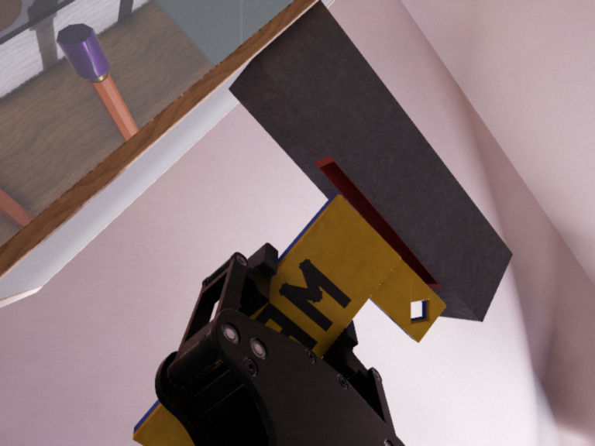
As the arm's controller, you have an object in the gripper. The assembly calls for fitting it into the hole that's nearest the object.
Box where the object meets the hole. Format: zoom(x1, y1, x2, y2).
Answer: zoom(270, 60, 590, 380)
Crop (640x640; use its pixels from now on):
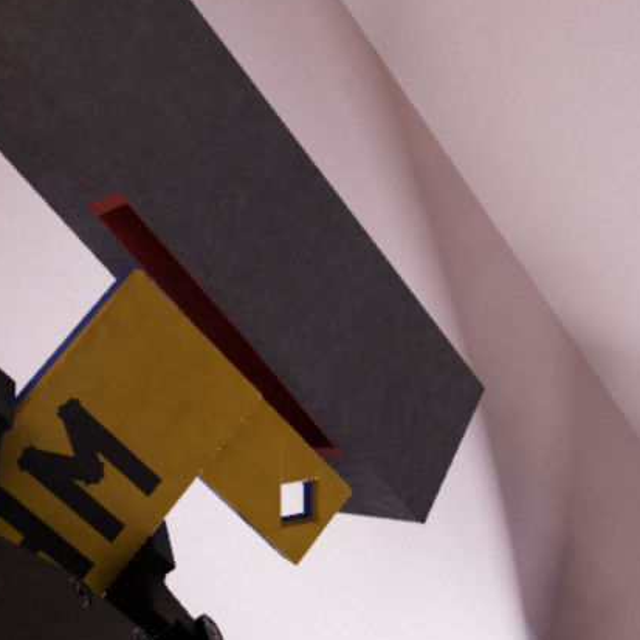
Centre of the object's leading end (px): [246, 385]
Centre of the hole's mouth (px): [223, 336]
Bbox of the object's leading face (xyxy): [126, 268, 352, 489]
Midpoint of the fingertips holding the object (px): [55, 475]
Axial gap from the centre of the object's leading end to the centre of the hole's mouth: 10.2 mm
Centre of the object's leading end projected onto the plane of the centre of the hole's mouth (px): [265, 354]
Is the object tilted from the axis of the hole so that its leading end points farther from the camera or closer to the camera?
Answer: Closer
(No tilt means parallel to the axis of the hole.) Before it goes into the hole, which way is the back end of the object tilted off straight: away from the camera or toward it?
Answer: The back end is tilted 14° away from the camera.
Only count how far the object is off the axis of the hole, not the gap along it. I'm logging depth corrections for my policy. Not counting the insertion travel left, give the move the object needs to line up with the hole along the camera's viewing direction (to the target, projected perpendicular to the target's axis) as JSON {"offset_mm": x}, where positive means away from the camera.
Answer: {"offset_mm": 3.0}
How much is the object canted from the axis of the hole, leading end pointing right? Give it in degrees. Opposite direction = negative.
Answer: 6
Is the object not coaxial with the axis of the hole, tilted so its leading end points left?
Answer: No
